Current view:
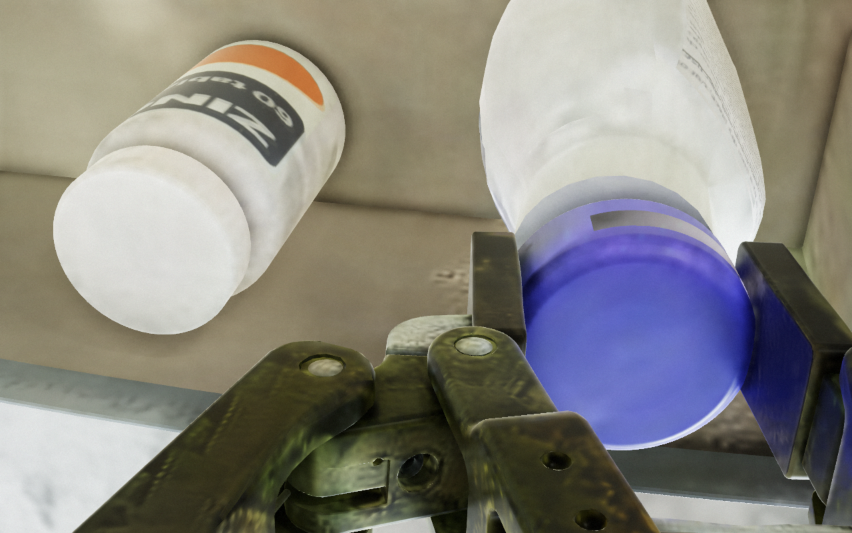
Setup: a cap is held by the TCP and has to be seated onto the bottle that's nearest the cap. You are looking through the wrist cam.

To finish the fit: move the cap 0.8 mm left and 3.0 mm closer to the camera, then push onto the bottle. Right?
Not yet. Swing the cap's rear end 9° left, pivoting on its leading end. Then make that move, and push it straight on.
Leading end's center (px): (615, 302)
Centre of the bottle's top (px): (612, 270)
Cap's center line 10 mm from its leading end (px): (623, 332)
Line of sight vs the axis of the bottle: 29°
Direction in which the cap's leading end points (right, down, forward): [0.04, -0.45, 0.89]
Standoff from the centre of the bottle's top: 5.9 mm
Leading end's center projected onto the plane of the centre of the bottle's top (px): (616, 285)
